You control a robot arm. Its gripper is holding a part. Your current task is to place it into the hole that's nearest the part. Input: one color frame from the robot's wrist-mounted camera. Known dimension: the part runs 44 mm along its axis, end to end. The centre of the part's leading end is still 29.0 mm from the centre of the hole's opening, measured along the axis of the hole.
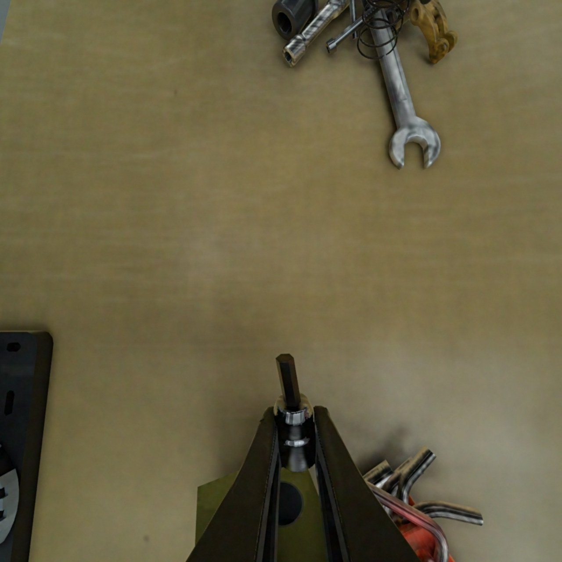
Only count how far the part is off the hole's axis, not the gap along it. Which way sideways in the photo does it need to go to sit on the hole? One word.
left

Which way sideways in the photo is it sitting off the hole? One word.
right

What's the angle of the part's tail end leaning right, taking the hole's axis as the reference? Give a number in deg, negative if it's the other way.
1

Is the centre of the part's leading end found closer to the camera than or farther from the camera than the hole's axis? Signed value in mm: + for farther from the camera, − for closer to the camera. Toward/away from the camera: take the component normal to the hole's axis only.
-2.1

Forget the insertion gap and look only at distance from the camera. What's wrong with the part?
Too close to the camera.
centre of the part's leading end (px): (296, 453)
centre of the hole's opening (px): (281, 501)
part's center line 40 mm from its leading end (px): (286, 366)
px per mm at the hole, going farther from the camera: 2.8
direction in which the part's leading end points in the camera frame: [0.10, 0.95, 0.29]
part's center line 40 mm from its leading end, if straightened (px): (284, 368)
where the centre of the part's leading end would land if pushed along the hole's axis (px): (303, 502)
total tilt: 1°
